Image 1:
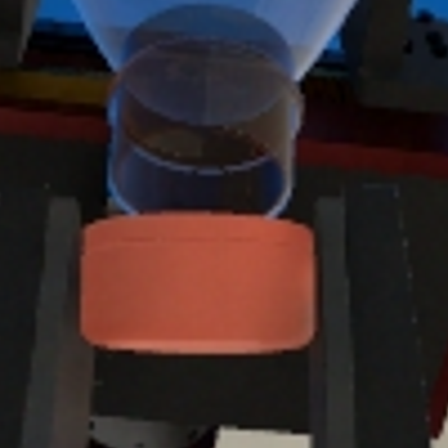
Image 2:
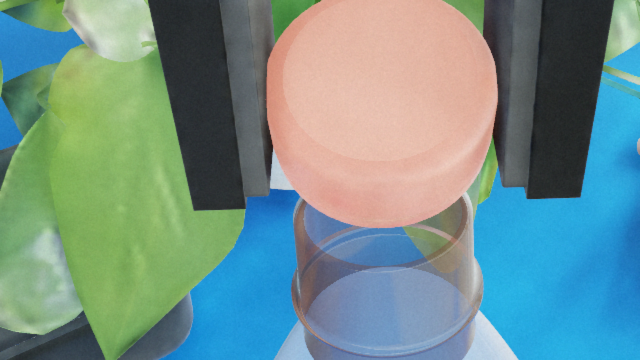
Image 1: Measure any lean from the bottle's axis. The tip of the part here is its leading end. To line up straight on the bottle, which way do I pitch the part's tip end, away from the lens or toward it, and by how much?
Away from the lens, 26°

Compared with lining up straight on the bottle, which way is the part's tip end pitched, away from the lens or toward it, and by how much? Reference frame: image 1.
Toward the lens, 26°

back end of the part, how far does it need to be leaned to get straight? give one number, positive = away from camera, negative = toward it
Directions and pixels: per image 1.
-26°

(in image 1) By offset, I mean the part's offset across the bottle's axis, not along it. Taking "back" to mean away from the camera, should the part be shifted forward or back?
back

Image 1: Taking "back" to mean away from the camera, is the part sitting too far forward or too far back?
too far forward

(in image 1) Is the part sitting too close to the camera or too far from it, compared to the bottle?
Too close

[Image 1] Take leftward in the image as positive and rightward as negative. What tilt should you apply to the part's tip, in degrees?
-2°

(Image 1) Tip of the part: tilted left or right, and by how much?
Left by 2°

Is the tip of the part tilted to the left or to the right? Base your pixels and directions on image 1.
The tip is tilted to the left.
